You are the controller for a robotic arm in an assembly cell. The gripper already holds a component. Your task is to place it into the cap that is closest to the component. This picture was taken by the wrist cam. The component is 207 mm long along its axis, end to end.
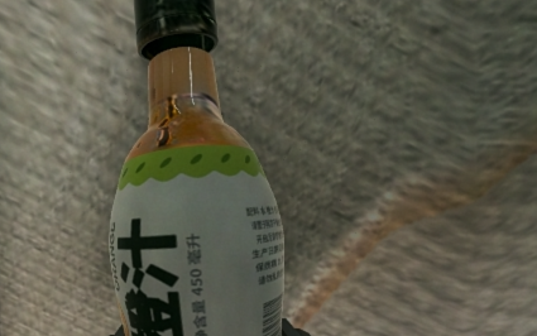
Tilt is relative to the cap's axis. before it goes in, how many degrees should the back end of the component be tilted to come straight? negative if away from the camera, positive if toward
-11.6°
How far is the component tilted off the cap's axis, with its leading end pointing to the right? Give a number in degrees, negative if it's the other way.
+0.4
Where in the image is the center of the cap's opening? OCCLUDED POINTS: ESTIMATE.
(177, 49)
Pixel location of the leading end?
(180, 66)
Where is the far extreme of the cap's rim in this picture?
(179, 61)
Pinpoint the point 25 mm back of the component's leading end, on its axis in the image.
(185, 130)
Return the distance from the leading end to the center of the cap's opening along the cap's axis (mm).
5.6
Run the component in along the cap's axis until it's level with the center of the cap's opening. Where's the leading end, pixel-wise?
(179, 51)
